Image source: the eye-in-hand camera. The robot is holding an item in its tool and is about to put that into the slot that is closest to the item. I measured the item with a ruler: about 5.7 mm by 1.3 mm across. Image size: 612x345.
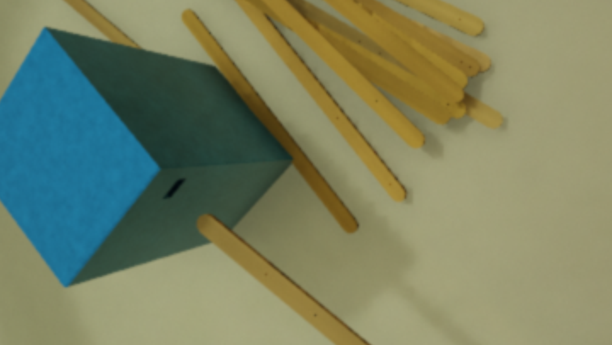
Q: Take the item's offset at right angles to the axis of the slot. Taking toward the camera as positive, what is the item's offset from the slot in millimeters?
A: -4.1 mm
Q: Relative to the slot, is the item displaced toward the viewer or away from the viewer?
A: Away from the viewer
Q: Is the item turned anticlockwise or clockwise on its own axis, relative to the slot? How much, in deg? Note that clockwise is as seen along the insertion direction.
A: Unclear from this view: probably between 17 degrees clockwise and 19 degrees anticlockwise. A closer look or another angle would help.
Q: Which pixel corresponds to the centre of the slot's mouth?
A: (174, 188)
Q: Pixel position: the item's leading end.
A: (199, 218)
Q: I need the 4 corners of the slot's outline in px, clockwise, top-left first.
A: (178, 179), (186, 178), (170, 197), (162, 198)
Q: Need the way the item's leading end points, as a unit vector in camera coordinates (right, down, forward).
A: [-0.78, -0.62, 0.10]
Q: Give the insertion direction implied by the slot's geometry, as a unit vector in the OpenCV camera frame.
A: [-0.66, -0.74, 0.16]
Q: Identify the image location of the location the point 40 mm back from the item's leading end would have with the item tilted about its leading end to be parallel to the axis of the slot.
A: (294, 333)
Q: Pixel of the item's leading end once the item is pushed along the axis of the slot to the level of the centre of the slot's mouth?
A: (179, 192)
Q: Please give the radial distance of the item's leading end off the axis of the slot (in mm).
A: 4.2 mm
